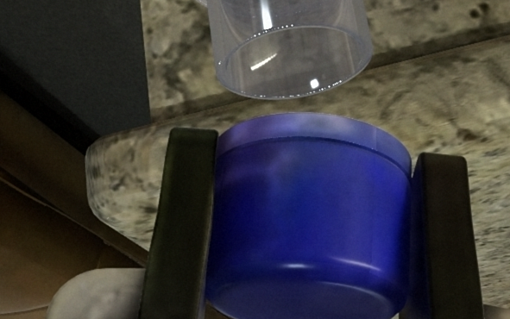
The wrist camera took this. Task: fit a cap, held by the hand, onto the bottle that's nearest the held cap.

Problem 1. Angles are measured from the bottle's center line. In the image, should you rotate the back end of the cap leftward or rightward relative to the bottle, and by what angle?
Rightward, 11°
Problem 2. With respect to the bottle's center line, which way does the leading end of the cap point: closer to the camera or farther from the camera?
farther
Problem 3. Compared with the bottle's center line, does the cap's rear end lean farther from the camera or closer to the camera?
closer
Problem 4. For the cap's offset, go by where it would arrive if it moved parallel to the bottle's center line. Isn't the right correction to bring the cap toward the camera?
Yes
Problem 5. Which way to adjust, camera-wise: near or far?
Near.
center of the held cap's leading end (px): (310, 160)
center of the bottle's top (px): (294, 63)
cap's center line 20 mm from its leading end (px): (303, 284)
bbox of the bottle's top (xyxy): [215, 20, 372, 99]
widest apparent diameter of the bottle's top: 158 px
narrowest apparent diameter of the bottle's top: 75 px
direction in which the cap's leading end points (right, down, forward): [0.08, -0.88, 0.47]
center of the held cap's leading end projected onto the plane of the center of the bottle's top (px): (295, 68)
